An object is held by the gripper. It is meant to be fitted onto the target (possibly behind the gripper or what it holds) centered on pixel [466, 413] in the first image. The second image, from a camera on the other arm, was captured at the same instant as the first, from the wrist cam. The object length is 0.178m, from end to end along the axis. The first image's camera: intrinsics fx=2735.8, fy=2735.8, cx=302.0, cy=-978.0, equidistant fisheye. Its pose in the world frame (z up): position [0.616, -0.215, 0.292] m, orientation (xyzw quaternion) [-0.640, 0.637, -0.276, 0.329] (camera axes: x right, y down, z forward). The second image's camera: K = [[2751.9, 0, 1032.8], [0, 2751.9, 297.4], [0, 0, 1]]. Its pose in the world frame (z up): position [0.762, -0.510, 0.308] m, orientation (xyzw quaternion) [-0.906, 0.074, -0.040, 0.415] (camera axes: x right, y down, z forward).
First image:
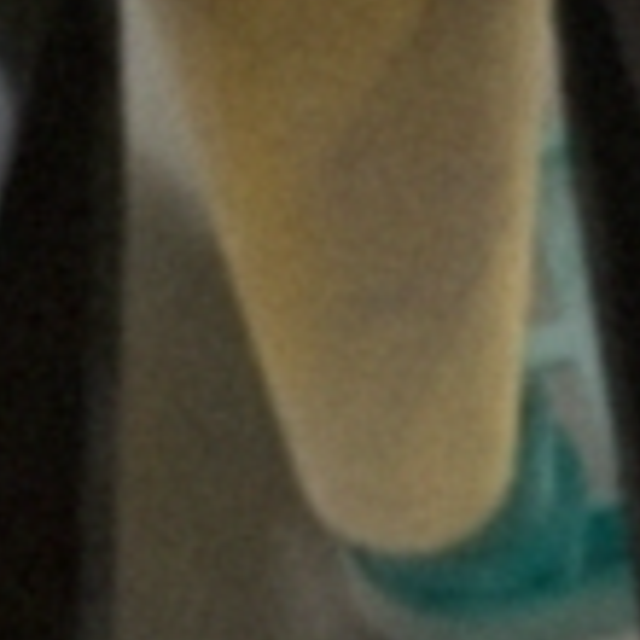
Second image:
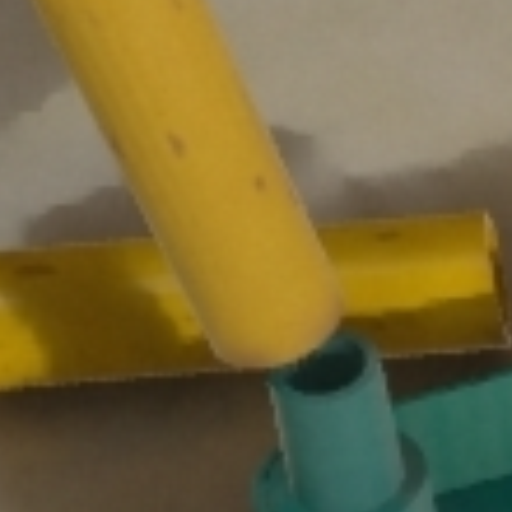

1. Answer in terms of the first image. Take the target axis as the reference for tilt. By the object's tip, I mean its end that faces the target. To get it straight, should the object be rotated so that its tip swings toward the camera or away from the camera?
Toward the camera

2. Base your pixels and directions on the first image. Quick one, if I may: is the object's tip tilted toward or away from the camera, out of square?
Away

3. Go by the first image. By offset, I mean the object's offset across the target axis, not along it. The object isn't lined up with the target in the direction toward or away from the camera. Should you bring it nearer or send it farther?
Farther

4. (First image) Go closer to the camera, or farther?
Farther.

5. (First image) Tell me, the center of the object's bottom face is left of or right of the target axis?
left

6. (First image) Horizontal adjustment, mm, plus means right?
5.8 mm

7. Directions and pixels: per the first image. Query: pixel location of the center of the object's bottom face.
(405, 452)

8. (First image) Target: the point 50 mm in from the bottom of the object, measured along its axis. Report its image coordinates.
(390, 333)

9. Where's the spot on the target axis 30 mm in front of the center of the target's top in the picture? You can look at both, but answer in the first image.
(460, 286)

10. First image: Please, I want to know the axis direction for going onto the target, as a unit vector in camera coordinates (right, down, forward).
[0.07, 0.77, 0.63]

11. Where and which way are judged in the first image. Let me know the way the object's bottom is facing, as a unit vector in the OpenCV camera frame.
[0.06, 0.65, 0.76]

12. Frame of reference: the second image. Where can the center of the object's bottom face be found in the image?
(277, 319)

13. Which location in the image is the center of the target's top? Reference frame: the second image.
(323, 366)

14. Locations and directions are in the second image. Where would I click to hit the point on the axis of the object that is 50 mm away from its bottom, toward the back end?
(142, 44)

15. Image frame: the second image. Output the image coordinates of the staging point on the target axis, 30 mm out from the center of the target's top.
(288, 200)

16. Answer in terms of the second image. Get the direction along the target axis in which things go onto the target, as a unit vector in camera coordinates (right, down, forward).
[-0.01, 0.76, 0.65]

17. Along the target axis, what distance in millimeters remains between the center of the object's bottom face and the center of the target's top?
4.8 mm

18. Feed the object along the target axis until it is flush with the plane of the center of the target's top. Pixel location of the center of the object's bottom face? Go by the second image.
(283, 345)

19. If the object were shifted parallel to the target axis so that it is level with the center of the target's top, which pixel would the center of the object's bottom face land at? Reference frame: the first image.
(407, 469)

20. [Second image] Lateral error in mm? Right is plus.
-4.8 mm
